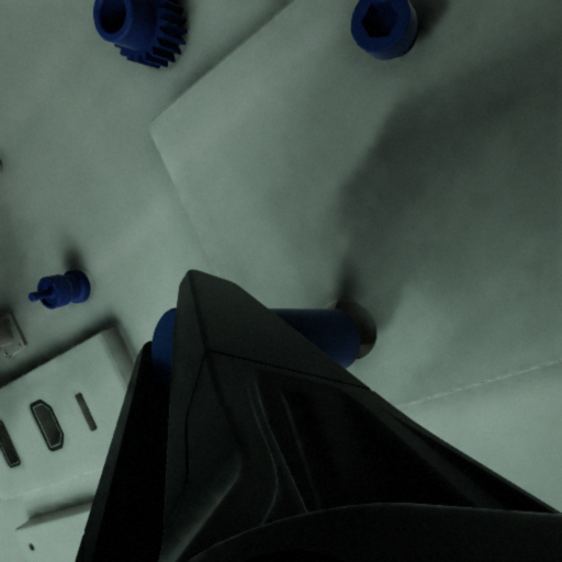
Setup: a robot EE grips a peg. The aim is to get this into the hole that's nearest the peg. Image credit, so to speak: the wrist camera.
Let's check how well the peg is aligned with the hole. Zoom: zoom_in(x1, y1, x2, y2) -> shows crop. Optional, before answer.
zoom_in(270, 280, 400, 410)
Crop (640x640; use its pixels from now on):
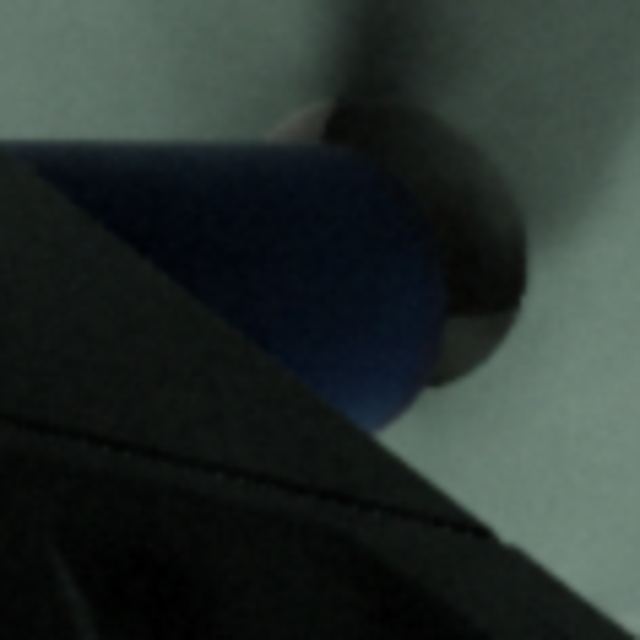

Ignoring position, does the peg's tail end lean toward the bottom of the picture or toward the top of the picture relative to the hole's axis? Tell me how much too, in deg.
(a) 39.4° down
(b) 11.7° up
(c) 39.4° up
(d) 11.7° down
b

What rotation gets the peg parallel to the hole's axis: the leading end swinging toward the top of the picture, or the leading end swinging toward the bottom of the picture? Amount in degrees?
up, 11.7°

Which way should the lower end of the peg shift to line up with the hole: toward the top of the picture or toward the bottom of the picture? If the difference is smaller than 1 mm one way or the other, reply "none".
none

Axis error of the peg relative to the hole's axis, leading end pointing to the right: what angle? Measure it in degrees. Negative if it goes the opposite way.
17.2

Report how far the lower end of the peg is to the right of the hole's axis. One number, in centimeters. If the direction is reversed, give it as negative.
0.00

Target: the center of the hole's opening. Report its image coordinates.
(375, 246)

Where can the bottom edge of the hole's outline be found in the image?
(371, 390)

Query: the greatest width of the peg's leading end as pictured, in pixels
303 px

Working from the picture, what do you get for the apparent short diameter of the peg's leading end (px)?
244 px

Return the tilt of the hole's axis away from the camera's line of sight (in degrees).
25.6°

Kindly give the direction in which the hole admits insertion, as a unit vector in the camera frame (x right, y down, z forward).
[0.45, -0.19, 0.87]

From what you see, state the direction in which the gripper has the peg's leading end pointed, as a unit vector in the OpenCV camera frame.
[0.68, 0.05, 0.73]

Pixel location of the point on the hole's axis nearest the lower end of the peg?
(324, 289)

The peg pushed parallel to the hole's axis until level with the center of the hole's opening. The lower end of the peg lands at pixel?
(374, 249)

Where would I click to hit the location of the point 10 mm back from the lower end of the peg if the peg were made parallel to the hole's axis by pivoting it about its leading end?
(252, 354)
